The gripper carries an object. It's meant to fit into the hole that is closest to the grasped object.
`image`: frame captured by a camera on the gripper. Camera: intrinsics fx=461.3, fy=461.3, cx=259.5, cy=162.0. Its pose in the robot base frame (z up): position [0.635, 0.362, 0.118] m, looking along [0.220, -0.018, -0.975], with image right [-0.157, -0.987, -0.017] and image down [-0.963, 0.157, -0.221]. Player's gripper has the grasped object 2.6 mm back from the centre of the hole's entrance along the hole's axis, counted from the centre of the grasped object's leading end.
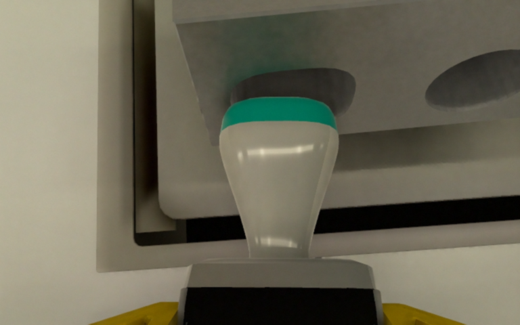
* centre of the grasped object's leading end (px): (278, 112)
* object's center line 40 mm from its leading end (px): (279, 279)
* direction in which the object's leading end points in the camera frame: [0.01, -0.91, 0.42]
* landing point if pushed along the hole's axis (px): (277, 103)
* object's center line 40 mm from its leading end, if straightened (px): (297, 279)
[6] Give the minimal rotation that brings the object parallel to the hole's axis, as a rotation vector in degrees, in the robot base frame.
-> [1, -1, 5]
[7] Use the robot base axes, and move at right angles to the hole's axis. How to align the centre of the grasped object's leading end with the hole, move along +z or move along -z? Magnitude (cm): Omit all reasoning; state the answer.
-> +z, 0.03 cm
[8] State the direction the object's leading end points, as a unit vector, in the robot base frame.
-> [0.96, -0.16, -0.21]
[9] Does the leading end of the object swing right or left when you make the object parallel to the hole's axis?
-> left
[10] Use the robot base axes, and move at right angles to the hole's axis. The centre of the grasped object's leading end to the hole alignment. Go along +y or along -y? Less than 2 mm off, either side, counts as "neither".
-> -y
